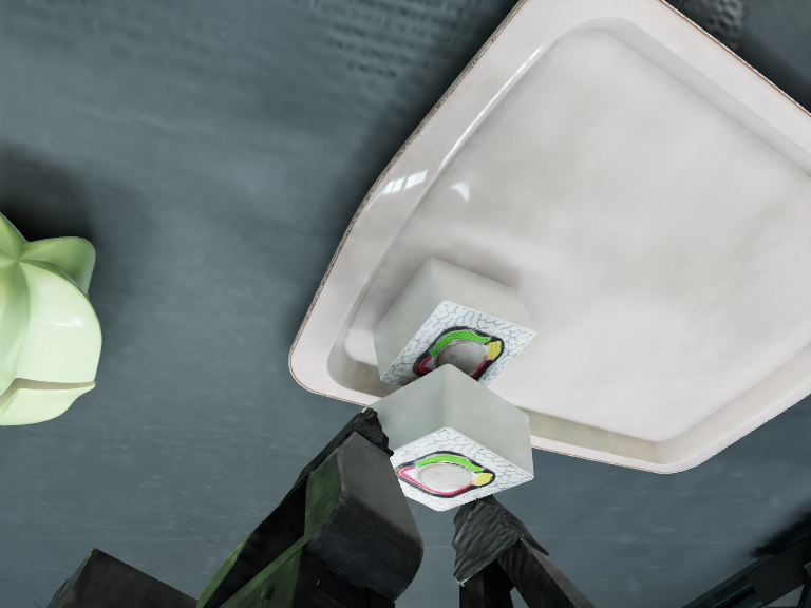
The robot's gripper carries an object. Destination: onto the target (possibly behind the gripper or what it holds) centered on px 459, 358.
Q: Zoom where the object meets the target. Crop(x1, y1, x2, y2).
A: crop(290, 220, 640, 570)
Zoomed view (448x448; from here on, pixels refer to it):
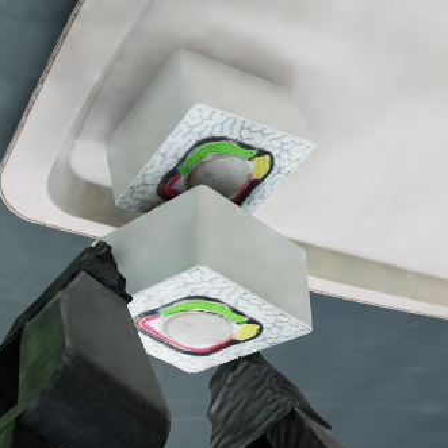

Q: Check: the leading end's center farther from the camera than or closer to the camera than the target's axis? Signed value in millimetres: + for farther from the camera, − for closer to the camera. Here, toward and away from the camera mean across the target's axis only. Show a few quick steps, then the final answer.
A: Leading end at x=197, y=245, target at x=216, y=177
Gap along the axis ≈ 11.0 mm
Pushed straight on, it lands at x=187, y=210
Its miss has a component of 23.2 px farther from the camera
Scale that way ≈ 2.55 px/mm
Offset = 23.2 / 2.55 = 9.1 mm
So: 9.1

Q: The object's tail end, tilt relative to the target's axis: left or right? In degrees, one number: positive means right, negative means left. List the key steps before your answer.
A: Leading end at x=197, y=245
20 mm back along its center line: x=196, y=322
If it were straight, that would be at x=217, y=317
The difference has a component of 22.2 px left
At about 4.49 px/mm, that's 22.2 / 4.49 = 4.9 mm
Its tail end leans asin(4.9 / 20) = 14° that way, so its leading end points right
So: -14

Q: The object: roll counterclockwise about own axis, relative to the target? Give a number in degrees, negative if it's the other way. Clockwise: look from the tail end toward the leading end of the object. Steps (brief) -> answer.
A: Across its leading end, its midline runs from x=143, y=271 to x=258, y=216
Matched to the target, that would run from x=155, y=276 to x=245, y=209
So it's rolled about 12° clockwise
So: -12

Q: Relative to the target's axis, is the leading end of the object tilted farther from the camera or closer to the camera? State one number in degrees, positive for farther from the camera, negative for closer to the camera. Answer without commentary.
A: -2

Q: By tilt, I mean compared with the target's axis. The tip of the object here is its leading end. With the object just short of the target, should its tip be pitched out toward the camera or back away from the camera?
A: Back away from the camera

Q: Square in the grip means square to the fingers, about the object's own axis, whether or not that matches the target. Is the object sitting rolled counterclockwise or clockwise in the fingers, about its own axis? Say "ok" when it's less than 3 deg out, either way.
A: clockwise
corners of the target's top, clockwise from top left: x=197, y=102, x=320, y=146, x=231, y=238, x=112, y=208
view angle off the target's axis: 50 deg
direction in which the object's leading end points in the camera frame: [0.06, -0.74, 0.67]
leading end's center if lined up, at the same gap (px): x=227, y=212
